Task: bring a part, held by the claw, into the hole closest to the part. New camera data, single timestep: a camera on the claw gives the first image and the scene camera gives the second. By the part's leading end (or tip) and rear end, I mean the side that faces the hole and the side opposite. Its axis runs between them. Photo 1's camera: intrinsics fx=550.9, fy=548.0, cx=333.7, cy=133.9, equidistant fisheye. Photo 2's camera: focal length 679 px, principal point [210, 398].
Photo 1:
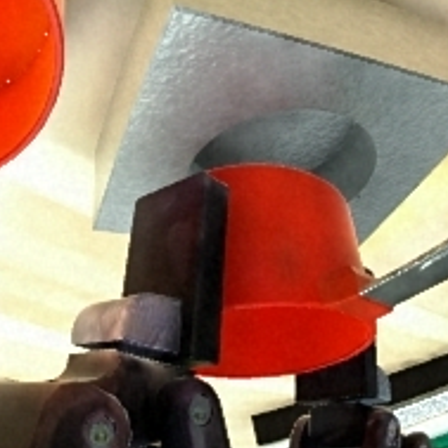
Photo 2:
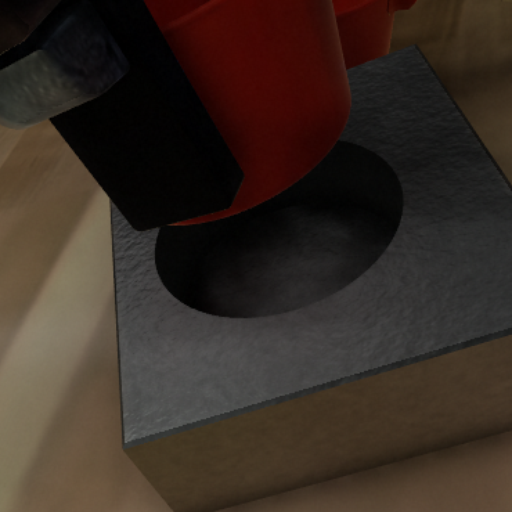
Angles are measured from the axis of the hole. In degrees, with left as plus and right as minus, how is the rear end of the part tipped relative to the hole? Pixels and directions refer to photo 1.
+6°
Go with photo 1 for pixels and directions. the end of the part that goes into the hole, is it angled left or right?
right
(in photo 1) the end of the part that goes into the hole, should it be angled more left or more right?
left
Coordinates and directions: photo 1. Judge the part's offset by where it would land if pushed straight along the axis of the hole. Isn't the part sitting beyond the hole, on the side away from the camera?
No
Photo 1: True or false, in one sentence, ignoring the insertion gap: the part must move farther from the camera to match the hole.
True, it must move farther from the camera.
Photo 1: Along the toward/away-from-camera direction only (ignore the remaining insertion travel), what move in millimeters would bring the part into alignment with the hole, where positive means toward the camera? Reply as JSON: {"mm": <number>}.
{"mm": -2.2}
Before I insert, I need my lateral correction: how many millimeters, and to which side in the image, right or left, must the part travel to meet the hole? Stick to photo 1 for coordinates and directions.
10.9 mm, right
